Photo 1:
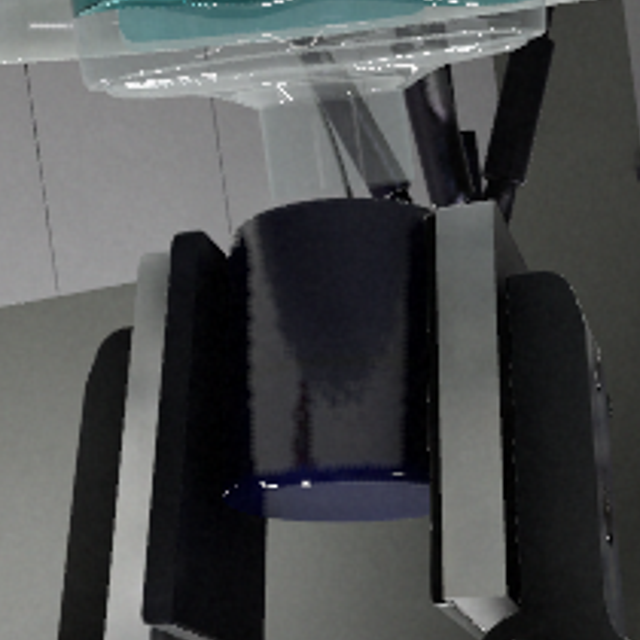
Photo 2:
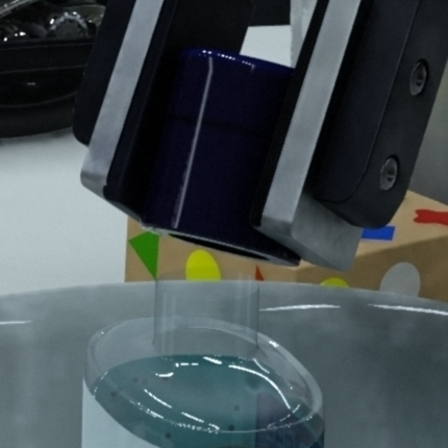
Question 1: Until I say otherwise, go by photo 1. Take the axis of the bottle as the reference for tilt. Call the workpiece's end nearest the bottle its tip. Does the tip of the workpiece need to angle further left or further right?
Further left
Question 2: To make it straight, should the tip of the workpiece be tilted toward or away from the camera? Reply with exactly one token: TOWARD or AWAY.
TOWARD
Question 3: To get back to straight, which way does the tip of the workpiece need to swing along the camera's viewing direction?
Toward the camera
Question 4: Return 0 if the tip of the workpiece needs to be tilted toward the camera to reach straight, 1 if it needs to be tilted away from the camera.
0
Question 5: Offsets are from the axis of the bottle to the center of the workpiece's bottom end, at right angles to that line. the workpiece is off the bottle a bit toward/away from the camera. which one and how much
toward, 2.4 mm
